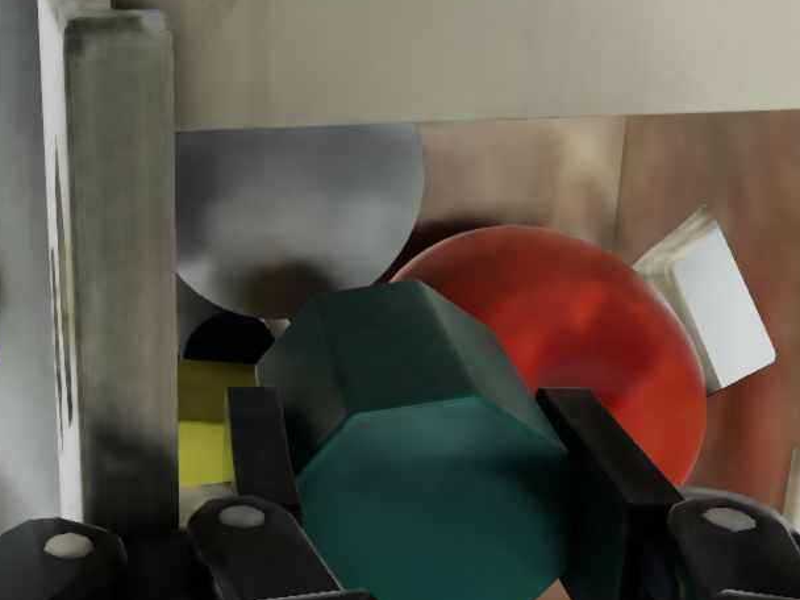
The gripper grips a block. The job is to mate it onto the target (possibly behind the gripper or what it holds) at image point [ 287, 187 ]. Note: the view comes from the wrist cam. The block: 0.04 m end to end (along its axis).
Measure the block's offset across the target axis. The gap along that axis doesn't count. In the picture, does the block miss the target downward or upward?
It misses downward in the picture.
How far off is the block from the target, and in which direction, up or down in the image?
26.6 mm down
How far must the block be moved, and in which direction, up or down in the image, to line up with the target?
26.6 mm up
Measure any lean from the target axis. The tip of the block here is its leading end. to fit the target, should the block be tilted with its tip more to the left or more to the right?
left
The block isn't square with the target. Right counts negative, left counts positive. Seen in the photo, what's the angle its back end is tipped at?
8°
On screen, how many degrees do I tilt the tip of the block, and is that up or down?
3°, down
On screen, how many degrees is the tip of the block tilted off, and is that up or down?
3°, up
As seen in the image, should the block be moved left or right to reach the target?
Left
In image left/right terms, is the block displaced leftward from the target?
No
